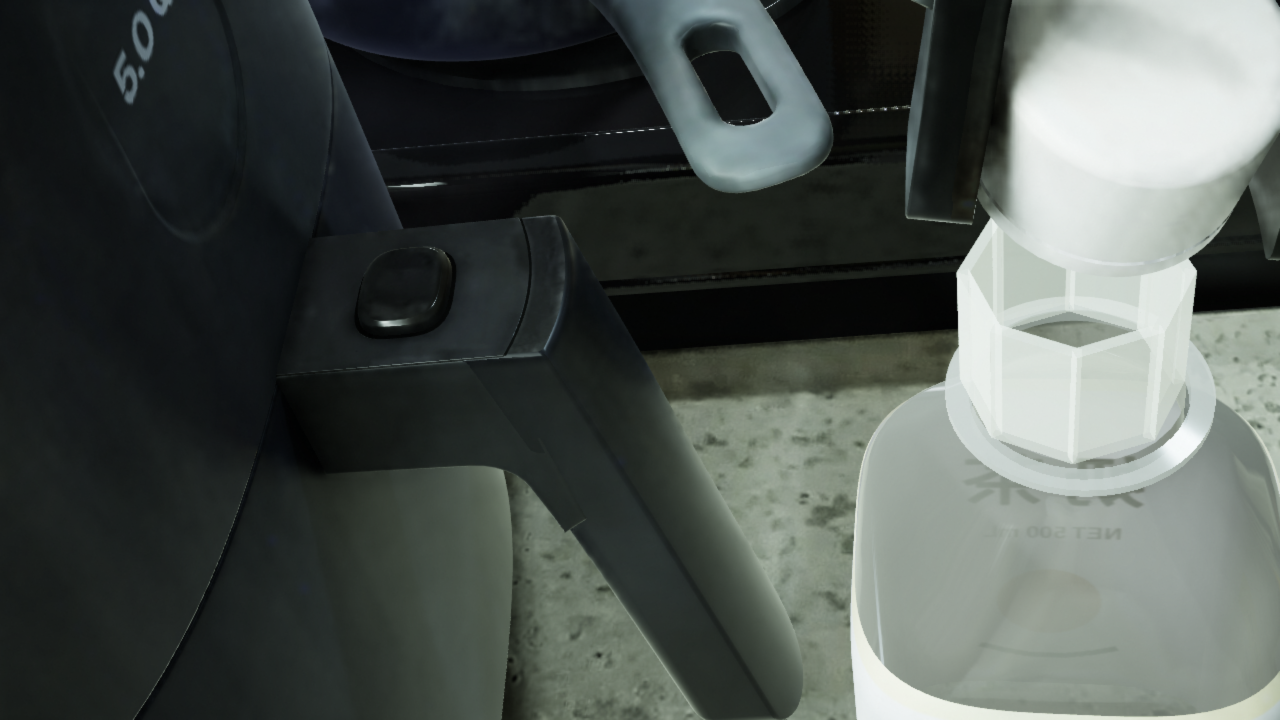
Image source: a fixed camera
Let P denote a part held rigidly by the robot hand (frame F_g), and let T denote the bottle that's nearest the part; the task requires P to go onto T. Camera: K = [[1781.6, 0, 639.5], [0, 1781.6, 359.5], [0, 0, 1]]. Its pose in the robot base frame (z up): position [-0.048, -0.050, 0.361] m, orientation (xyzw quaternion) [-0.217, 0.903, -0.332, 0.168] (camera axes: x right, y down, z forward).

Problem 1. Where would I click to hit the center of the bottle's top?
x=1074, y=270

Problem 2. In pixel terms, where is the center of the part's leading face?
x=1099, y=152

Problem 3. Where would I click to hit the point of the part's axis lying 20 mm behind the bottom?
x=1141, y=61

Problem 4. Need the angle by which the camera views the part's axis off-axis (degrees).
30 degrees

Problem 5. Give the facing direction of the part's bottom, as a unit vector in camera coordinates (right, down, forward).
[0.03, 0.35, 0.93]

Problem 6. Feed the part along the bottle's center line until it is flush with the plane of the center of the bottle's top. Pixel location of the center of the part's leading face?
x=1097, y=215

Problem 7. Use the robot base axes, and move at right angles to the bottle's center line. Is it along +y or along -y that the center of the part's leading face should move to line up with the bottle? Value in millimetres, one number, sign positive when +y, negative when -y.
9.4

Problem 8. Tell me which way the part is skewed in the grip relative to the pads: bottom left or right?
Left

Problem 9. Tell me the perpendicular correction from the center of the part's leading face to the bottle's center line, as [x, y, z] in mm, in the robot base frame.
[-0.8, 9.4, 0.0]

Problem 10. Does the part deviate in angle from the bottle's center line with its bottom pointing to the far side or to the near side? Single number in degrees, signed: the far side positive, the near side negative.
21

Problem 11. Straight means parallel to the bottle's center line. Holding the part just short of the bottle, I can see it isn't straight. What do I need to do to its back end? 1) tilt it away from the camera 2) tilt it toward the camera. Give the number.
1

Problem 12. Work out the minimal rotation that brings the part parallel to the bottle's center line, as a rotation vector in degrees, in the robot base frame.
[15, 18, 0]

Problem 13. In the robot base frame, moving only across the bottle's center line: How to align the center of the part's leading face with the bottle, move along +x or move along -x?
-x

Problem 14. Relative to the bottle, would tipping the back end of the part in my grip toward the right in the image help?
No

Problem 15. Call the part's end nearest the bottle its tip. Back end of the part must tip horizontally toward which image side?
Left

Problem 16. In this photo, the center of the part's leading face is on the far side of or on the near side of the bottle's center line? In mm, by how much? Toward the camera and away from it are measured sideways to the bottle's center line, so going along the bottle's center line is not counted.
Far side, 9.1 mm

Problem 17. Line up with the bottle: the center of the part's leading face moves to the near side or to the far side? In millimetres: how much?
Near side, 9.1 mm

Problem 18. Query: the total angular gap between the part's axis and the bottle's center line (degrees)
23 degrees
